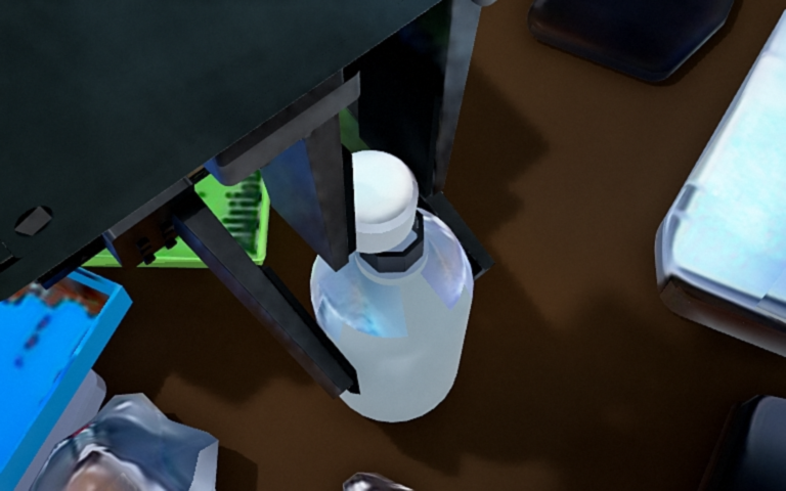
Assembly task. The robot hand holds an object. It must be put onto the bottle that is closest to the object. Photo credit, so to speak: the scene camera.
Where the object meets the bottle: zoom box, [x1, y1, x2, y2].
[280, 130, 460, 310]
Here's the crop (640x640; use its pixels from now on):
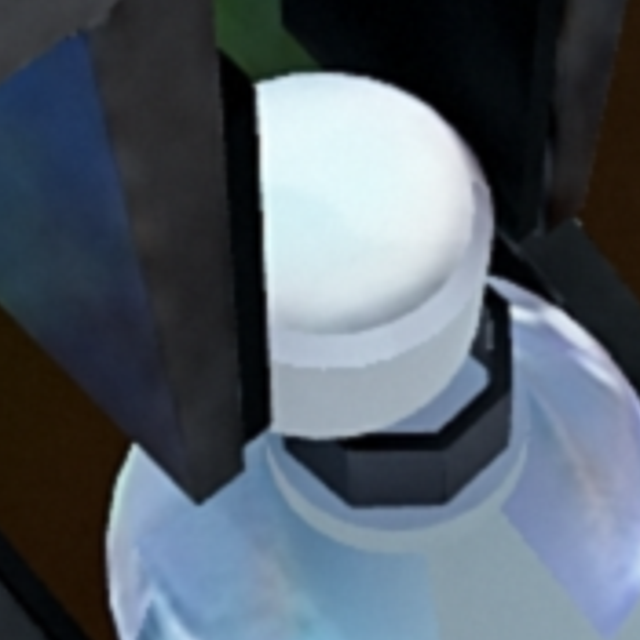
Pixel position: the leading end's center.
(320, 292)
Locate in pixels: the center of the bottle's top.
(396, 346)
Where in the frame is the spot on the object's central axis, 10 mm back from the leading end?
(324, 224)
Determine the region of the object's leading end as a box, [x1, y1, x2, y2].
[159, 153, 479, 438]
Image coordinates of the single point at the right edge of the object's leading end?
(480, 293)
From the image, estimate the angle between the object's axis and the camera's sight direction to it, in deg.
27°
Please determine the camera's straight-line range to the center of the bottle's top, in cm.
21.1 cm
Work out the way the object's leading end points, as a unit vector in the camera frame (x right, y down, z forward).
[-0.05, 0.41, 0.91]
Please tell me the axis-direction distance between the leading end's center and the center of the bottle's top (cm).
0.26 cm
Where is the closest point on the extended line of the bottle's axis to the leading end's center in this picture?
(396, 329)
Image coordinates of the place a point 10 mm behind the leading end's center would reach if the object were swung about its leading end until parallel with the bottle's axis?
(317, 220)
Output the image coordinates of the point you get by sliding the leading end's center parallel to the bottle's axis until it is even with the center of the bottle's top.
(321, 310)
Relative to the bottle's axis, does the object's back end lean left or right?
right
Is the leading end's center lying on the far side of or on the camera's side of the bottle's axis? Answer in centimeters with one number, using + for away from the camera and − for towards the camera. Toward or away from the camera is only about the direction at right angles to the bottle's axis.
0.30
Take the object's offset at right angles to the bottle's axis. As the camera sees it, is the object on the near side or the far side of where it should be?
the far side
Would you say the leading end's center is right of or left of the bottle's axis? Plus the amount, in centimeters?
left, 0.51 cm
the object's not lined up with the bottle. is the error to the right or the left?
to the left
